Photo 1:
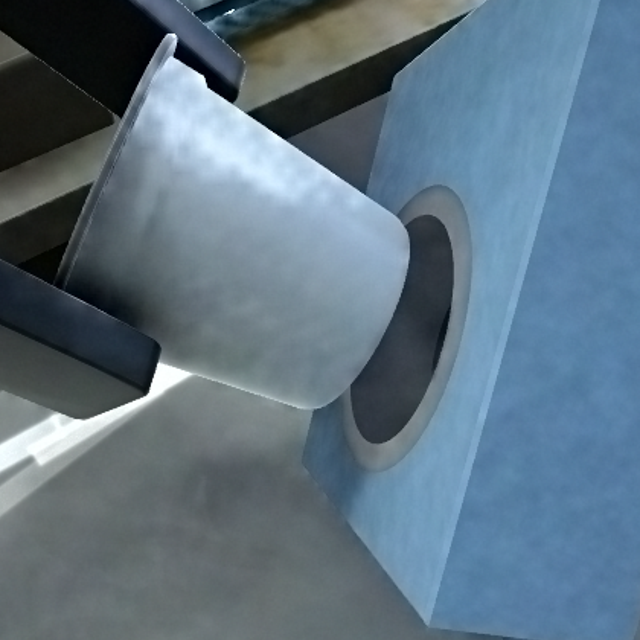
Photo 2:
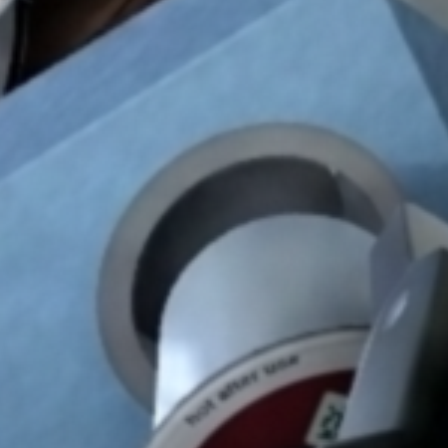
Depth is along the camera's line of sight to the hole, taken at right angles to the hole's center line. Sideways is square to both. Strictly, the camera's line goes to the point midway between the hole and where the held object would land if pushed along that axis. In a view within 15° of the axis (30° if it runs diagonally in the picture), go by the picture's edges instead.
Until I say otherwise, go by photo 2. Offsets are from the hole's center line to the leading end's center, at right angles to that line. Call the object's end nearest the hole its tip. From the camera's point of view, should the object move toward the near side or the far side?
Toward the near side.
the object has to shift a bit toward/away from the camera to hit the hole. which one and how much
toward, 3 mm
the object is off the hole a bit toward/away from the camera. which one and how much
away, 3 mm
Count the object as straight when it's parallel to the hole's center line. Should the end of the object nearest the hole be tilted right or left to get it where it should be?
left
